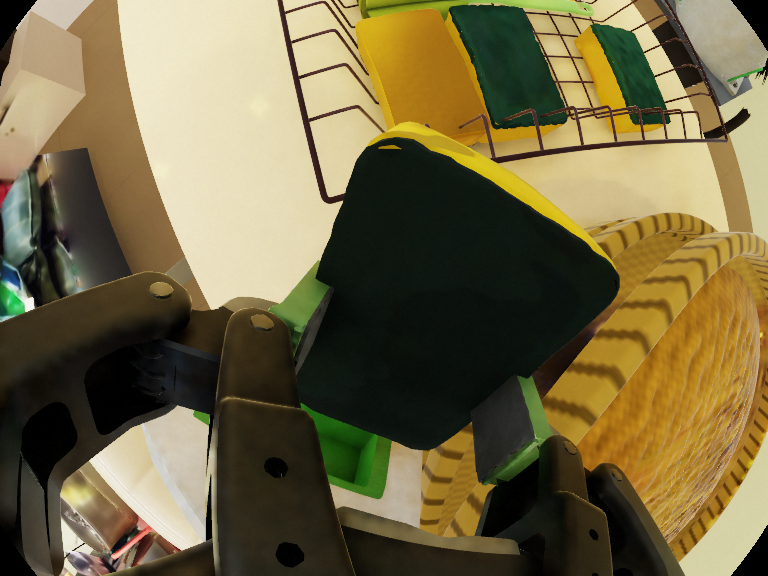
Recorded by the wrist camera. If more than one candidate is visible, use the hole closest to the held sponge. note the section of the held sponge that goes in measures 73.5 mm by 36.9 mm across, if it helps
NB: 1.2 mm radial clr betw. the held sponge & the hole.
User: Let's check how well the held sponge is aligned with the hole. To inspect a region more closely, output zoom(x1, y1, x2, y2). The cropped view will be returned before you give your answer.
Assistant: zoom(110, 106, 580, 576)
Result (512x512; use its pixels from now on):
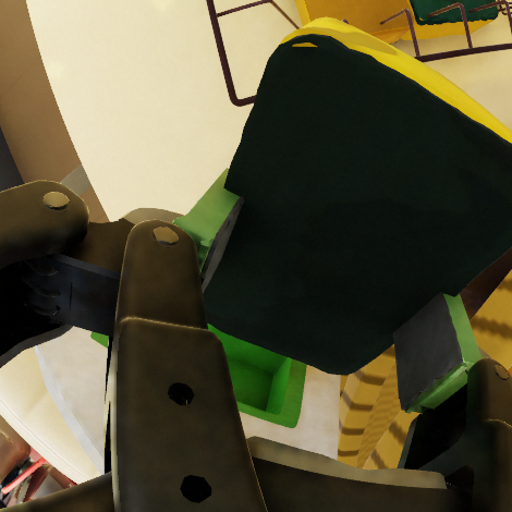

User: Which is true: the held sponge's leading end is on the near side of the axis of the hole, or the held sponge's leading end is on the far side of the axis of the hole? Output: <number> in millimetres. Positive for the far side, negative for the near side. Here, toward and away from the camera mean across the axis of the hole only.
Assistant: 14.5

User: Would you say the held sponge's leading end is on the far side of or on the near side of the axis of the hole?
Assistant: far side

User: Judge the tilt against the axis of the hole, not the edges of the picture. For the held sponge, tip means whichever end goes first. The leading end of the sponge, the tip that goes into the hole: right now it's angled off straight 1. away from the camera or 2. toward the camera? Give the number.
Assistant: 1

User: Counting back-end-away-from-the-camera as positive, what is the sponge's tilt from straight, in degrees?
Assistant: -12 degrees

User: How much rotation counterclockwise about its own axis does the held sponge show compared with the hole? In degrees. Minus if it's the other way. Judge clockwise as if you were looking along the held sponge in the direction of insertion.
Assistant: 1
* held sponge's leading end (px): (274, 314)
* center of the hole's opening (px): (207, 347)
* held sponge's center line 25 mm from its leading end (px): (298, 283)
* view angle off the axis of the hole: 37°
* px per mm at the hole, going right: 2.3
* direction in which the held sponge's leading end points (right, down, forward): [-0.40, 0.70, 0.58]
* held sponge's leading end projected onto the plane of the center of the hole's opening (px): (255, 345)
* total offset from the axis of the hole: 23.0 mm
